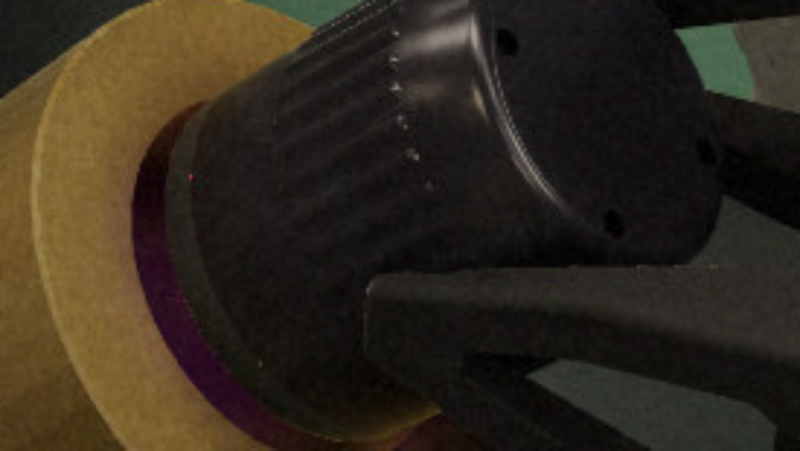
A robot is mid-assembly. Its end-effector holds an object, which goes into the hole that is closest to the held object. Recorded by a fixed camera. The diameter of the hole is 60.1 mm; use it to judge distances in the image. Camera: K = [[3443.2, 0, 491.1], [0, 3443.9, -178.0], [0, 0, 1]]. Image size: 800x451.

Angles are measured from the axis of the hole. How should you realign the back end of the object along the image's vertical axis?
Tilt it up
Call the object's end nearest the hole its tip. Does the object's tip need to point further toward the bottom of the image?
Yes
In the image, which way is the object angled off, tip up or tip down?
Tip up
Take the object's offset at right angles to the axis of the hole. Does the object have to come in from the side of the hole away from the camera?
Yes
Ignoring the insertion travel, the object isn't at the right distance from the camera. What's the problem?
It's too far from the camera.
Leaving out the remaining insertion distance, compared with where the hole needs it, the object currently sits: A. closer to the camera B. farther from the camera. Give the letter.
B
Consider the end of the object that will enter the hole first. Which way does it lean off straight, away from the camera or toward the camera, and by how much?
Toward the camera, 2°
